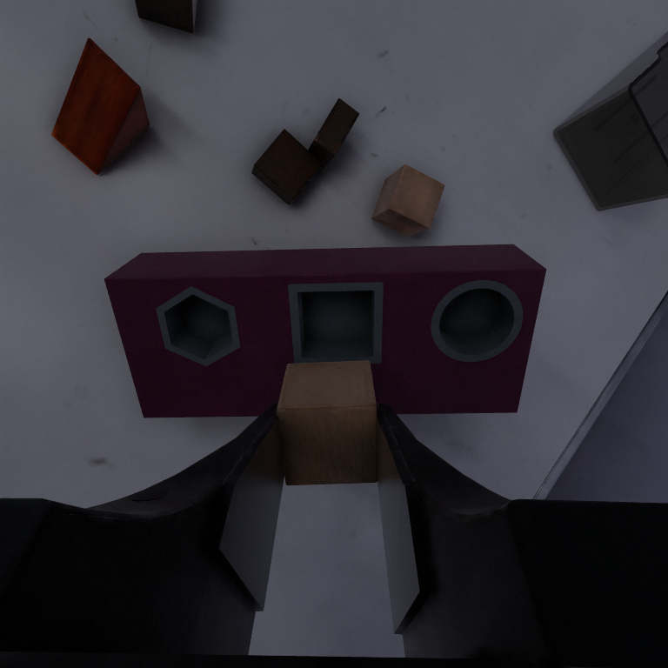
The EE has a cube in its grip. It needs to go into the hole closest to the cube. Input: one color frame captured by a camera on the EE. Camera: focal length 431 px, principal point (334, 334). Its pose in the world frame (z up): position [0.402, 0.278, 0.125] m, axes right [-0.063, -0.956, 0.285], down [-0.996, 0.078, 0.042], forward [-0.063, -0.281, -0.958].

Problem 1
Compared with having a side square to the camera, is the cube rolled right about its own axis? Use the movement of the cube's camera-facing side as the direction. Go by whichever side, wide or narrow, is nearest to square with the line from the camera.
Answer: No
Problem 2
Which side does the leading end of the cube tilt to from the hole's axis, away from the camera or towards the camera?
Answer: Away
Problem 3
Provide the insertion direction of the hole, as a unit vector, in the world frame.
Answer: [0.40, -0.30, -0.87]
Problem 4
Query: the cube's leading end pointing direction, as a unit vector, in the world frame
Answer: [0.35, -0.30, -0.89]
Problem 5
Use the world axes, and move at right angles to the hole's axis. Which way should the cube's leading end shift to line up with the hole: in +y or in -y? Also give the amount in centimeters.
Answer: -y, 0.11 cm
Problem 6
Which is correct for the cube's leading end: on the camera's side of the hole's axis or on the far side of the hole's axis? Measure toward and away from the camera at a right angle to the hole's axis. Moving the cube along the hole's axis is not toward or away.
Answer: Far side
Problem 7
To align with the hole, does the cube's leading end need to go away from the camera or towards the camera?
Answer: Towards
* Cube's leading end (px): (330, 396)
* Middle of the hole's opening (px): (336, 325)
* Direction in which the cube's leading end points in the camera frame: [0.01, -0.41, 0.91]
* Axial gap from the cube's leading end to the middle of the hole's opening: 2.96 cm
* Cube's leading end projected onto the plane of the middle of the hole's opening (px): (331, 356)
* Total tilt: 3°
